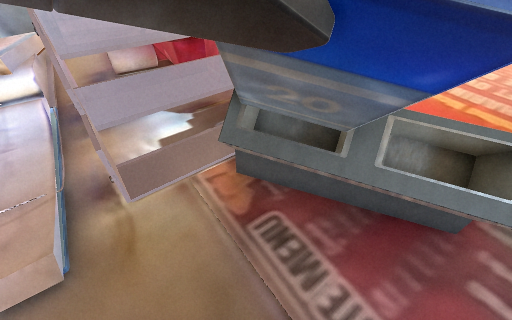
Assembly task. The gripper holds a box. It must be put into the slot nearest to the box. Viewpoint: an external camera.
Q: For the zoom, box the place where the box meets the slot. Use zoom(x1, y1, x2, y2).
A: zoom(190, 0, 420, 230)
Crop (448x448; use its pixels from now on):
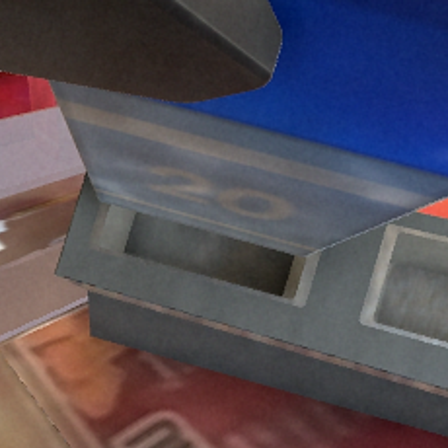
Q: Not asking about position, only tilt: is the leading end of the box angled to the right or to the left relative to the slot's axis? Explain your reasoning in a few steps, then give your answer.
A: Leading end at (212, 186)
50 mm back along its center line: (261, 82)
If it were straight, that would be at (210, 64)
The difference has a component of 50.1 px to the right
At about 7.23 px/mm, that's 50.1 / 7.23 = 6.9 mm
Its tail end leans asin(6.9 / 50) = 8° that way, so its leading end points to the left
So: Left
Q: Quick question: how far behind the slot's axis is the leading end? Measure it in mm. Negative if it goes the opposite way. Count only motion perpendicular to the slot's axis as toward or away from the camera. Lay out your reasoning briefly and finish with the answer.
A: Leading end at (212, 186), slot at (204, 230)
Gap along the axis ≈ 12.0 mm
Pushed straight in, it lands at (212, 202)
Its miss has a component of 27.5 px away from the viewer
Scale that way ≈ 3.51 px/mm
Offset = 27.5 / 3.51 = 7.8 mm
So: 7.8
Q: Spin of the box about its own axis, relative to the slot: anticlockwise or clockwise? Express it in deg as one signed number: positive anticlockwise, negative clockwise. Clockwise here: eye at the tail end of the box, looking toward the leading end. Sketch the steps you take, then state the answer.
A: Across its leading end, its midline runs from (109, 158) to (318, 215)
Matched to the slot, that would run from (109, 157) to (317, 216)
So it's rolled about 1° anticlockwise
So: 1
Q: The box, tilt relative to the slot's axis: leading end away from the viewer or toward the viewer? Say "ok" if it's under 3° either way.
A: Away
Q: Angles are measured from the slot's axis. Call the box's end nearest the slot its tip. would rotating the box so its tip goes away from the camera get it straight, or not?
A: no
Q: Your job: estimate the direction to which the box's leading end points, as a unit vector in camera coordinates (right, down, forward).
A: [0.05, 0.02, 1.00]
